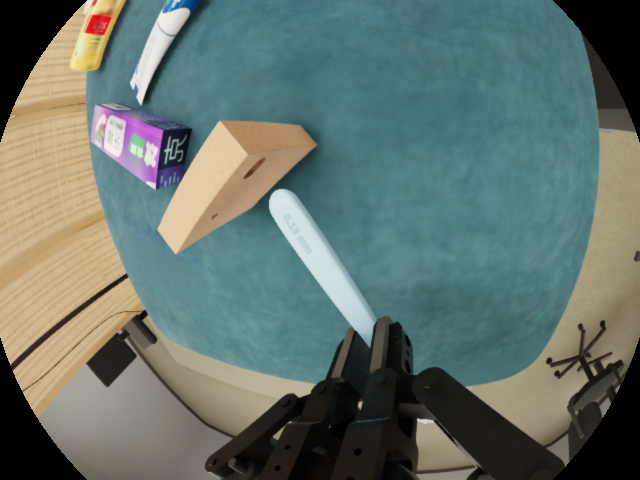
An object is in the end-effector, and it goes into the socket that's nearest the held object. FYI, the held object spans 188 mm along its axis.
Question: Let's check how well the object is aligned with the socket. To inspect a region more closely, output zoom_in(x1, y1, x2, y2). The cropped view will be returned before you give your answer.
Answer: zoom_in(200, 110, 360, 270)
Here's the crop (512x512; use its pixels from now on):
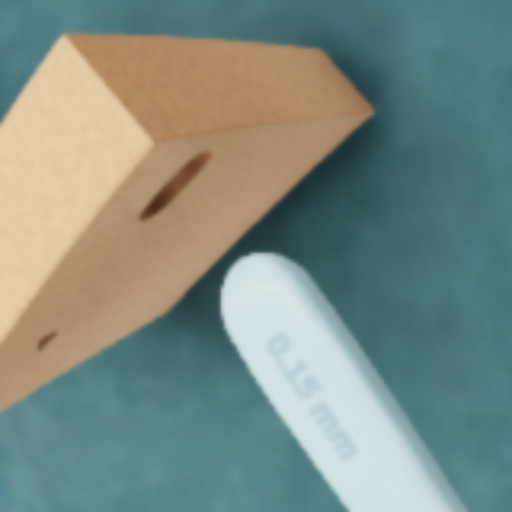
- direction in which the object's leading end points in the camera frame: [-0.54, -0.83, -0.15]
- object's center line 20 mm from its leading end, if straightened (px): (330, 367)
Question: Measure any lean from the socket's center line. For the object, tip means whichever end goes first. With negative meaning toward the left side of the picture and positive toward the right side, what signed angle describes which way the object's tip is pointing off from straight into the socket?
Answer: +7°
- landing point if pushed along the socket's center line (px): (169, 174)
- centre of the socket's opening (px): (175, 186)
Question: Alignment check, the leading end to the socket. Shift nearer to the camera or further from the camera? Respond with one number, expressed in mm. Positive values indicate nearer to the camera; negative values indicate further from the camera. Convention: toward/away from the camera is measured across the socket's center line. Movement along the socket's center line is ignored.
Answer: -7.1
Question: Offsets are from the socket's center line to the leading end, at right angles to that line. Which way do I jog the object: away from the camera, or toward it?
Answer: away
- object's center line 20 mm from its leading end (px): (316, 378)
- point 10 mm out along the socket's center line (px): (215, 234)
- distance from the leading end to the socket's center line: 7.1 mm
